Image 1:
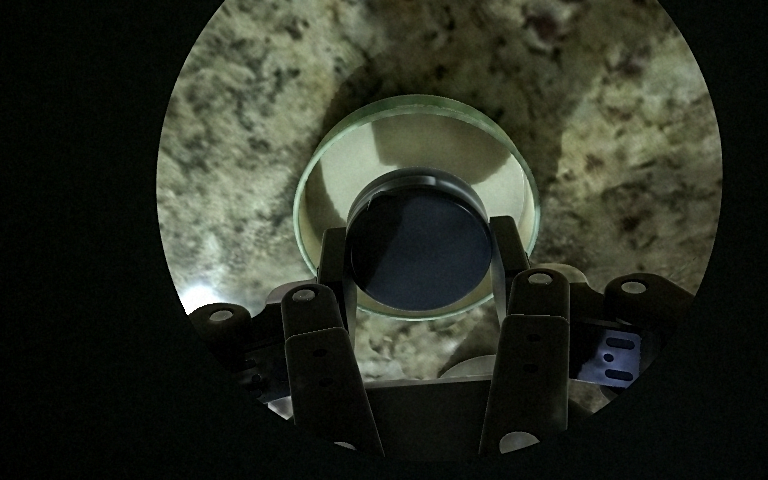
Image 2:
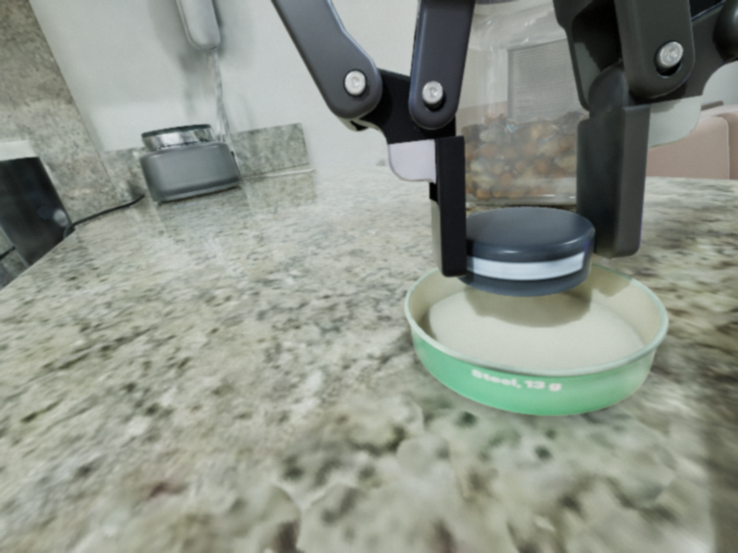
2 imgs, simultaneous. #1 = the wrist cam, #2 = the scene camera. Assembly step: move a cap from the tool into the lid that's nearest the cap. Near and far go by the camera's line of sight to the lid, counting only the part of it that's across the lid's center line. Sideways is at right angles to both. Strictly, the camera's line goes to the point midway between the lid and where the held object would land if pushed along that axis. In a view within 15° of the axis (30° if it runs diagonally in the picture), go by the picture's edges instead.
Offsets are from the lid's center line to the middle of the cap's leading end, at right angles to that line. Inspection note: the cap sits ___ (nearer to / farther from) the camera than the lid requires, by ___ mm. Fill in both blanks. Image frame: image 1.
Nearer to, 3.8 mm
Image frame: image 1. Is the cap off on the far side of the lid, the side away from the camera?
No
